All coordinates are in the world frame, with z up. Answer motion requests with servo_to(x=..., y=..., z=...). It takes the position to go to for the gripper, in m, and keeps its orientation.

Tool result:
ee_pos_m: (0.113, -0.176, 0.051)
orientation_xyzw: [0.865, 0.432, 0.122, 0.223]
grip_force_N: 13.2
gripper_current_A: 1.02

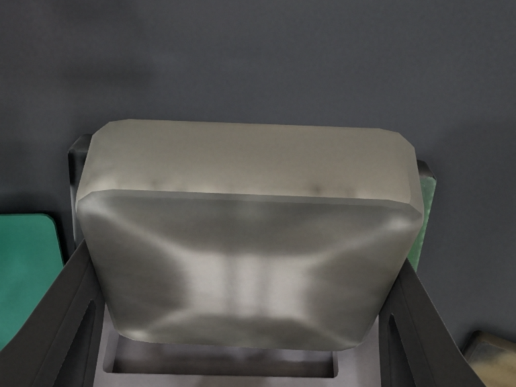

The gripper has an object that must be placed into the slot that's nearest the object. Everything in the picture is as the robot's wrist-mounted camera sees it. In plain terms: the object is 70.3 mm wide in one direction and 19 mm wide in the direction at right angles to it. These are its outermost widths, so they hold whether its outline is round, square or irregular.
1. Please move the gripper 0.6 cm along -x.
servo_to(x=0.107, y=-0.176, z=0.051)
